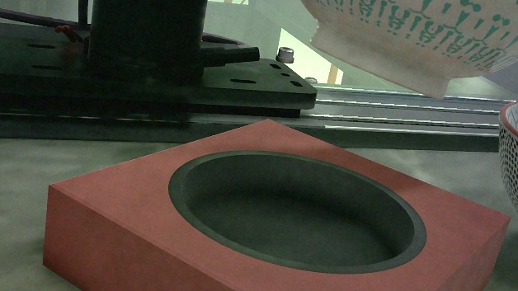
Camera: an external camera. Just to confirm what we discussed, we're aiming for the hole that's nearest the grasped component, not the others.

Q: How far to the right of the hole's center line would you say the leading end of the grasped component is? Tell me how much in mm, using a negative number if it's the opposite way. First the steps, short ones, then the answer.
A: Leading end at [374, 71], hole at [298, 202]
Gap along the axis ≈ 41.0 mm
Pushed straight in, it lands at [350, 171]
Its miss has a component of 43.6 px to the right
Scale that way ≈ 2.73 px/mm
Offset = 43.6 / 2.73 = 16.0 mm
Answer: +16.0
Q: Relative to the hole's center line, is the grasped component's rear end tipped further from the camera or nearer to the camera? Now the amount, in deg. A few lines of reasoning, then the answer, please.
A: If it were straight, the grasped component would be seen about 77° from end-on
It's seen about 87° from end-on
Its rear end leans 87 - 77 = 10° further from the camera, so its leading end points nearer to the camera
Answer: further, 10°
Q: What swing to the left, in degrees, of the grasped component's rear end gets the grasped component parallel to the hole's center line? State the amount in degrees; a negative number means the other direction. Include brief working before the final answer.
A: Leading end at [374, 71]
20 mm back along its center line: [397, 20]
If it were straight, that would be at [387, 18]
The difference has a component of 10.0 px to the right
At about 2.77 px/mm, that's 10.0 / 2.77 = 3.6 mm
Its rear end leans asin(3.6 / 20) = 10° that way, so its leading end points to the left
Answer: +10
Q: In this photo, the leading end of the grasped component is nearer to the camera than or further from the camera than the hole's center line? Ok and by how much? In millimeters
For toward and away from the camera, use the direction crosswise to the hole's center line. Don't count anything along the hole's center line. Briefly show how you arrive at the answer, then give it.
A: Leading end at [374, 71], hole at [298, 202]
Gap along the axis ≈ 41.0 mm
Pushed straight in, it lands at [350, 171]
Its miss has a component of 42.3 px further from the camera
Scale that way ≈ 1.06 px/mm
Offset = 42.3 / 1.06 = 39.9 mm
Answer: further, 39.9 mm
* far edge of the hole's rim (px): [310, 161]
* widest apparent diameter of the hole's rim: 238 px
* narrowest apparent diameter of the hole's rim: 101 px
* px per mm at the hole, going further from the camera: 1.2
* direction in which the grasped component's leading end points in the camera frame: [-0.38, 0.90, 0.21]
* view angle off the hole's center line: 65°
